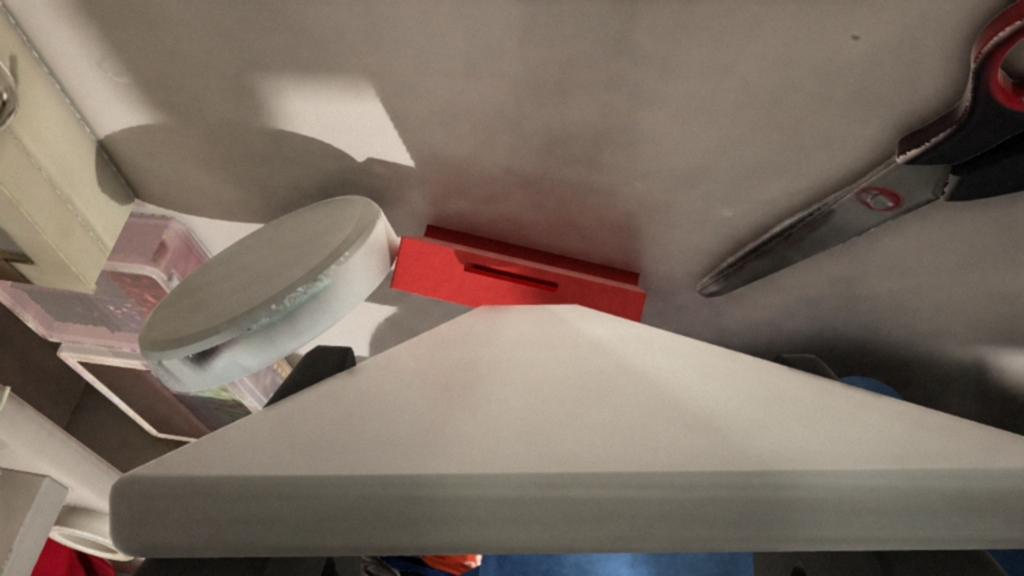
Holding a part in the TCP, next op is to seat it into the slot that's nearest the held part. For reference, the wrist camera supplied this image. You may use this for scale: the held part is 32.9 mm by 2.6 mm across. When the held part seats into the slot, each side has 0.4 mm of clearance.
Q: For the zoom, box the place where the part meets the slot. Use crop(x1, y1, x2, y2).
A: crop(390, 120, 650, 380)
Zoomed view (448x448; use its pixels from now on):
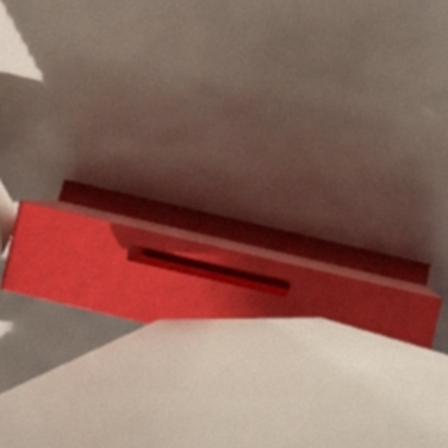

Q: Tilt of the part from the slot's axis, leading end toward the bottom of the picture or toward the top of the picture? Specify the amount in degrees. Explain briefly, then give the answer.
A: Leading end at (240, 325)
50 mm back along its center line: (243, 331)
If it were straight, that would be at (227, 346)
The difference has a component of 14.8 px toward the top of the picture
At about 5.98 px/mm, that's 14.8 / 5.98 = 2.5 mm
Its back end leans asin(2.5 / 50) = 3° that way, so its leading end points toward the bottom of the picture
So: Down, 3 degrees

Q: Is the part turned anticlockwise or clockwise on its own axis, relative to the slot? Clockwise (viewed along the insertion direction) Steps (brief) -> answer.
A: Across its leading end, its midline runs from (156, 326) to (324, 324)
Matched to the slot, that would run from (158, 306) to (322, 344)
So it's rolled about 14° anticlockwise
So: Anticlockwise

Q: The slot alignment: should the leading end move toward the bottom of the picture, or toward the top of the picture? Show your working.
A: Leading end at (240, 325), slot at (208, 270)
Gap along the axis ≈ 12.5 mm
Pushed straight in, it lands at (243, 320)
Its miss has a component of 50.1 px toward the bottom of the picture
Scale that way ≈ 4.94 px/mm
Offset = 50.1 / 4.94 = 10.1 mm
So: Up

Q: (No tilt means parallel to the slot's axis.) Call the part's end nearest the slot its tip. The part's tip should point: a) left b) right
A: b
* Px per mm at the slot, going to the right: 4.9
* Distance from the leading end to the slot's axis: 12.4 mm
